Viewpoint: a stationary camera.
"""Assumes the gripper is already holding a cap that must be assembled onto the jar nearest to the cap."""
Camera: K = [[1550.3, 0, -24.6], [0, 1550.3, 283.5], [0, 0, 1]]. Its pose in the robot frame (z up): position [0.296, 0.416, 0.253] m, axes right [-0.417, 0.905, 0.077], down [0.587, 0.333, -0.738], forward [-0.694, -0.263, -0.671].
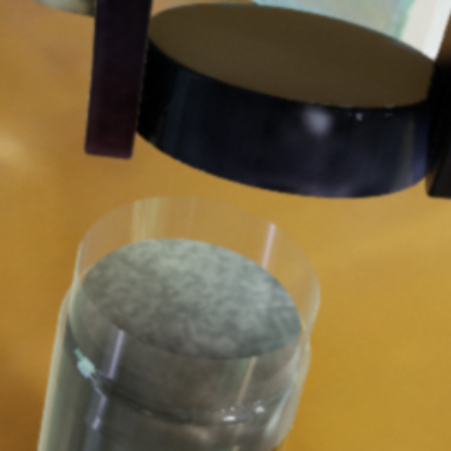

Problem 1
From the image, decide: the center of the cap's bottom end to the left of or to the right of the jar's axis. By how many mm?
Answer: 6 mm right

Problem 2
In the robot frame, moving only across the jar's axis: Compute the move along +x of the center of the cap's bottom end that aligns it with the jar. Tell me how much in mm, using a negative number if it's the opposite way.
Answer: 1

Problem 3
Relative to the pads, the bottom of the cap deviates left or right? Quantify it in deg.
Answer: 2° left

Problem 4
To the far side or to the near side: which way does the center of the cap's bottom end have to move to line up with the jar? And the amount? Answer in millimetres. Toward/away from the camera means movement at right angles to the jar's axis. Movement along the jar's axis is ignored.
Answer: 0 mm

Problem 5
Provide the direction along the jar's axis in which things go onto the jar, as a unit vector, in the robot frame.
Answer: [0.00, 0.00, -1.00]

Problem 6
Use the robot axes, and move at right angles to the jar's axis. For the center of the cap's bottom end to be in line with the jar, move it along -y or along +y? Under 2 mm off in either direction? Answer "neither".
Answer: -y

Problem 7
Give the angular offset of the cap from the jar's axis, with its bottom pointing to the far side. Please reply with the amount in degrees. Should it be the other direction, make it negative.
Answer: -15

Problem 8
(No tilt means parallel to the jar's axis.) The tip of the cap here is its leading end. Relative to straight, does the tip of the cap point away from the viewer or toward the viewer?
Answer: toward

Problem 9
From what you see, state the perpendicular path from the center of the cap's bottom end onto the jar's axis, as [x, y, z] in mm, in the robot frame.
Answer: [1.0, -6.4, 0.0]

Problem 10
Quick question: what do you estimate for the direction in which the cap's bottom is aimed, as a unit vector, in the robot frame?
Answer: [0.25, 0.06, -0.97]
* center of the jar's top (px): [189, 311]
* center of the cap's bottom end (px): [275, 134]
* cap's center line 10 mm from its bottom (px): [290, 70]
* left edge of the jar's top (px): [80, 284]
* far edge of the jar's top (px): [207, 242]
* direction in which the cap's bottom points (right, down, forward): [-0.12, 0.88, 0.46]
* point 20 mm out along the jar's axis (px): [211, 217]
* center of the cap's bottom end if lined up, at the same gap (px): [232, 124]
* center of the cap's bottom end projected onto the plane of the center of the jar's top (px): [228, 320]
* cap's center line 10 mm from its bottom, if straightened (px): [290, 78]
